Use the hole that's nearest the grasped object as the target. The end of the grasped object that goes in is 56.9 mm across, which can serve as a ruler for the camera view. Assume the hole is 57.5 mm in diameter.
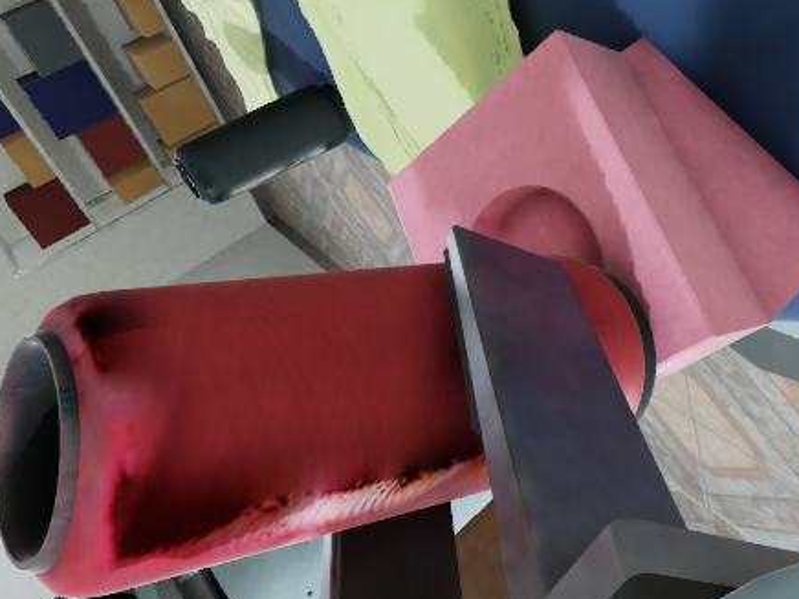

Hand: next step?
Shift the grasped object 24.7 mm toward the top of the picture and 17.7 mm to the far side. Then guide it straight in.

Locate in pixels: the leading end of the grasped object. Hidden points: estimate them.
x=579, y=352

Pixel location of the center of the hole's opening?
x=527, y=275

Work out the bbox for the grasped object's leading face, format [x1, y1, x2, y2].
[514, 264, 656, 444]

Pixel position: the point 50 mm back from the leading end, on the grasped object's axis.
x=455, y=374

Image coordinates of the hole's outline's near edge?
x=603, y=262

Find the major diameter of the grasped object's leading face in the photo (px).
182 px

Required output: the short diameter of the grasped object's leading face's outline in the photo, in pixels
140 px

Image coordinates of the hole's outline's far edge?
x=462, y=287

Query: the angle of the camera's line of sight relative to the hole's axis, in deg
39 deg

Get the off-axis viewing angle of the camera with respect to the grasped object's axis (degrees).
37 deg

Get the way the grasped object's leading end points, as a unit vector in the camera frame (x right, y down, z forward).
[0.66, 0.09, 0.75]

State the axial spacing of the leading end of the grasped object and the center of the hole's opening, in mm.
2.5 mm

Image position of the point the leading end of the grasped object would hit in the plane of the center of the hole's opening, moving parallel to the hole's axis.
x=584, y=351

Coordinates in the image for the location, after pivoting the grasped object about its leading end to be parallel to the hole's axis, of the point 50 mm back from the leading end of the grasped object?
x=459, y=378

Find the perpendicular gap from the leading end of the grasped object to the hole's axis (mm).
30.4 mm
